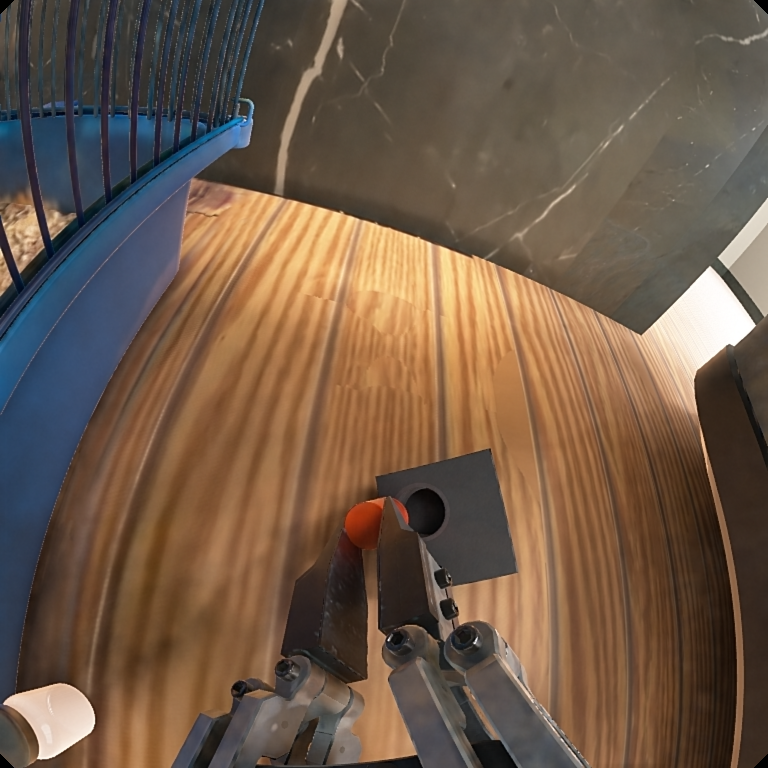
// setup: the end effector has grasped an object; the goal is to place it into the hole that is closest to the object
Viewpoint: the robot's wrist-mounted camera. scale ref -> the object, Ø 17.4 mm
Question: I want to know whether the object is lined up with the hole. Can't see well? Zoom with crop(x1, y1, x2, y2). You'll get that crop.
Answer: crop(330, 430, 500, 600)
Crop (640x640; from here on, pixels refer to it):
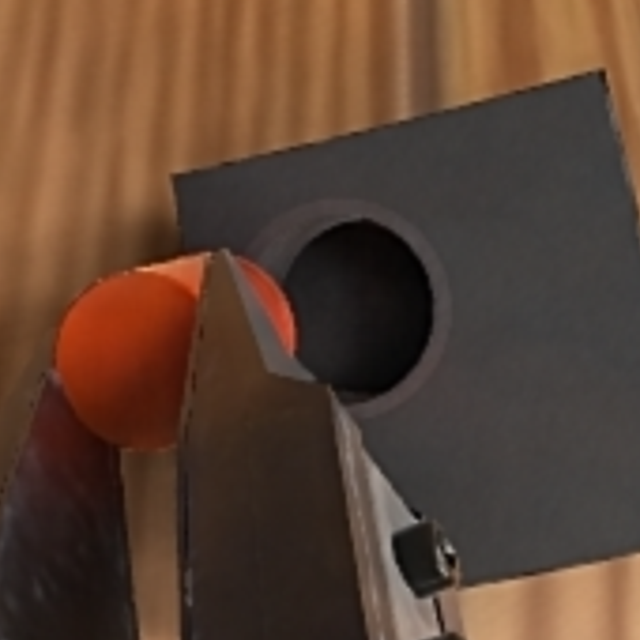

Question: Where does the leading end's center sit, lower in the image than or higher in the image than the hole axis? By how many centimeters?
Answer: lower, 0.09 cm

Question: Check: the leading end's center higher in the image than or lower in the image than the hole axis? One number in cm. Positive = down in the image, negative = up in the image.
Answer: +0.09

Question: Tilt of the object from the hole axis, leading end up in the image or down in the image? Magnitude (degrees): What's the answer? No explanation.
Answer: up, 3.9°

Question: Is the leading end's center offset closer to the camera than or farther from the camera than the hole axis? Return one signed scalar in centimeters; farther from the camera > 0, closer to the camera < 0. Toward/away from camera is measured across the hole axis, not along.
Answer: +1.32

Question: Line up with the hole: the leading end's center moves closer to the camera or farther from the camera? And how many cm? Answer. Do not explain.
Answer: closer, 1.32 cm
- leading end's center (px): (212, 335)
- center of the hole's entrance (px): (337, 310)
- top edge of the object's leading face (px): (200, 252)
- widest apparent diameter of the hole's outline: 192 px
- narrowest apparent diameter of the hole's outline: 189 px
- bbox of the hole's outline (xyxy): [243, 214, 434, 406]
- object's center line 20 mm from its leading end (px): (152, 357)
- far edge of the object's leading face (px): (132, 344)
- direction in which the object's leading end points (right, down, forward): [0.27, 0.25, 0.93]

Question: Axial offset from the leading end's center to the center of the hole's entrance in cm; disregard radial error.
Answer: Hard to tell from nearly end-on: probably 0.00 to 1.40 cm. A look from the side would settle it.
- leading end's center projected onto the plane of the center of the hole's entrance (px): (214, 335)
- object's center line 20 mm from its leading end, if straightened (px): (144, 343)
